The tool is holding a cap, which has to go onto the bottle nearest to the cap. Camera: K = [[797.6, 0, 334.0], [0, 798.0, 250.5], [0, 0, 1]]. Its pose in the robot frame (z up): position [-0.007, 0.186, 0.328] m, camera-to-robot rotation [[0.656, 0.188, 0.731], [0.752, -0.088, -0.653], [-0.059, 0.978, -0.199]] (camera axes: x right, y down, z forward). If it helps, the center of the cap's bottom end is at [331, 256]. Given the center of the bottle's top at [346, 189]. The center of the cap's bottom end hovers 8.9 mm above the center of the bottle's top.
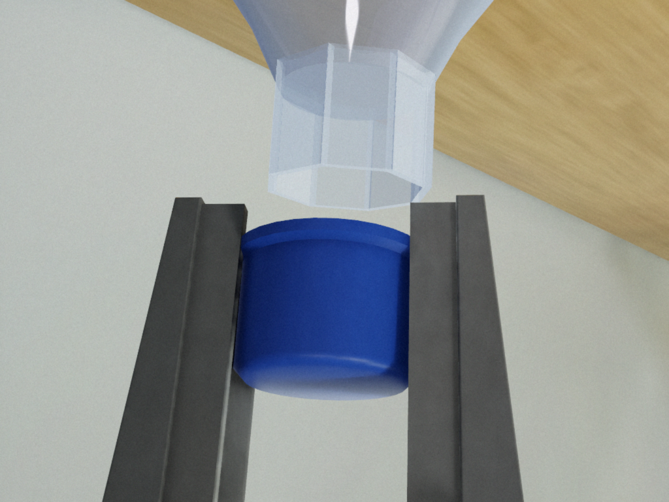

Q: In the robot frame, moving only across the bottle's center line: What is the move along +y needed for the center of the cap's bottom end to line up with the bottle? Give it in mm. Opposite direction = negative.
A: 9.3
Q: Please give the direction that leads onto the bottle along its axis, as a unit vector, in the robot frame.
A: [0.00, 0.00, -1.00]
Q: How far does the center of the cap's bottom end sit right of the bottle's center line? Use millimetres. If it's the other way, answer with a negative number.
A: -1.9
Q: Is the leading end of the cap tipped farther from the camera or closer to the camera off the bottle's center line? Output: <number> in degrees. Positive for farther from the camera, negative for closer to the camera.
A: 10
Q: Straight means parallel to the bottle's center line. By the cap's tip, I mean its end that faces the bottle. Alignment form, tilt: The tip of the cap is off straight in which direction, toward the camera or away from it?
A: The tip is off straight by 10° away from the camera.
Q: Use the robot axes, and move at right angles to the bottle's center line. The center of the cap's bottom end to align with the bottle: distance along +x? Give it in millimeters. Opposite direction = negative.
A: -7.6
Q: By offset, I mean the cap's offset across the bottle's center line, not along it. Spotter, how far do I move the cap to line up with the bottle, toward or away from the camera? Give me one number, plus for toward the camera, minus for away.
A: +11.9 mm
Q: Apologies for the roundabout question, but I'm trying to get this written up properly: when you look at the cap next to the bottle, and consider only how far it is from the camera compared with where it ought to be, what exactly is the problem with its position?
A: It's too far from the camera
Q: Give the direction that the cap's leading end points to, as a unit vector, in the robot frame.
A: [0.12, -0.12, -0.99]
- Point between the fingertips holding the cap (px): [332, 235]
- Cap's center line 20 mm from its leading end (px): [325, 367]
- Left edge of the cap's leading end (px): [235, 251]
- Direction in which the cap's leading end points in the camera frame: [0.04, -0.93, 0.36]
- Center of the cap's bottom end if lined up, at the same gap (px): [343, 242]
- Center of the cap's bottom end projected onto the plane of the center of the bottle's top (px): [334, 207]
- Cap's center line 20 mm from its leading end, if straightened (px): [324, 370]
